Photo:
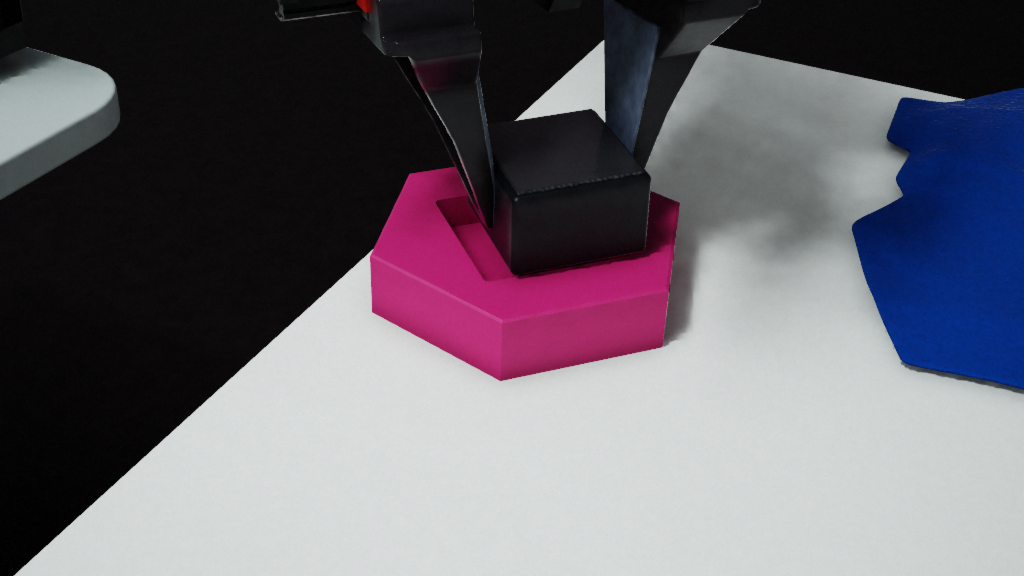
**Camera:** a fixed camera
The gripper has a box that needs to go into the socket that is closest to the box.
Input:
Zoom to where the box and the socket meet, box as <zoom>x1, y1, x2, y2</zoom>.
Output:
<zoom>310, 100, 750, 540</zoom>
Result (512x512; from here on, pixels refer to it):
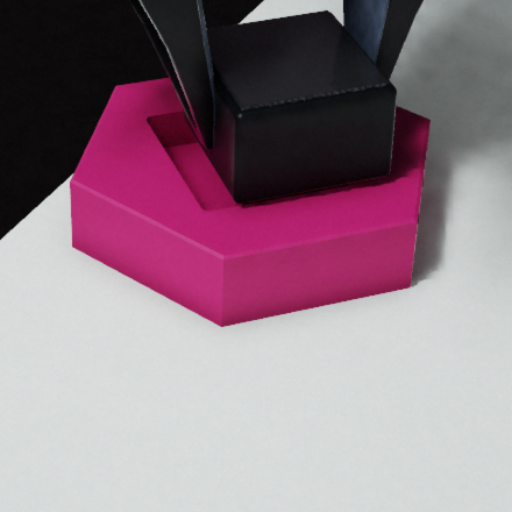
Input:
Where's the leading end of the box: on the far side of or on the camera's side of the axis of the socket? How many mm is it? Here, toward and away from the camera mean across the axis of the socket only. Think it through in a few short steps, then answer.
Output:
Leading end at (283, 147), socket at (257, 148)
Gap along the axis ≈ 2.0 mm
Pushed straight in, it lands at (283, 153)
Its miss has a component of 4.2 px towards the camera
Scale that way ≈ 1.76 px/mm
Offset = 4.2 / 1.76 = 2.4 mm
Answer: Camera's side, 2.4 mm
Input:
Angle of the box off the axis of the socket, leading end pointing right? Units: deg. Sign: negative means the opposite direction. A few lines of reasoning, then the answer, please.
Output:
Leading end at (283, 147)
30 mm back along its center line: (287, 59)
If it were straight, that would be at (288, 58)
The difference has a component of 1.4 px left
At about 3.5 px/mm, that's 1.4 / 3.5 = 0.4 mm
Its upper end leans asin(0.4 / 30) = 1° that way, so its leading end points right
Answer: +1
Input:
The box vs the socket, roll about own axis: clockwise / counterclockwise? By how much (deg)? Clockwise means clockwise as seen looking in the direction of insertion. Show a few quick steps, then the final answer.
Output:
Across its leading end, its midline runs from (207, 161) to (358, 134)
Matched to the socket, that would run from (207, 162) to (357, 133)
So it's rolled about 1° clockwise
Answer: Clockwise, 1°
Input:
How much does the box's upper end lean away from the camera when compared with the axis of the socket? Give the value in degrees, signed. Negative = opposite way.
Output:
-1
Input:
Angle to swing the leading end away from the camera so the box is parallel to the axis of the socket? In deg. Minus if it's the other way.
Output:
-1
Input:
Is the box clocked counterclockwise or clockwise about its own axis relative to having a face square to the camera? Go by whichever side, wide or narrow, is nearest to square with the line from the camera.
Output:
Counterclockwise
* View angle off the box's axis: 57°
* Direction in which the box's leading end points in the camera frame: [-0.01, 0.82, 0.58]
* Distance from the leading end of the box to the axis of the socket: 8.3 mm
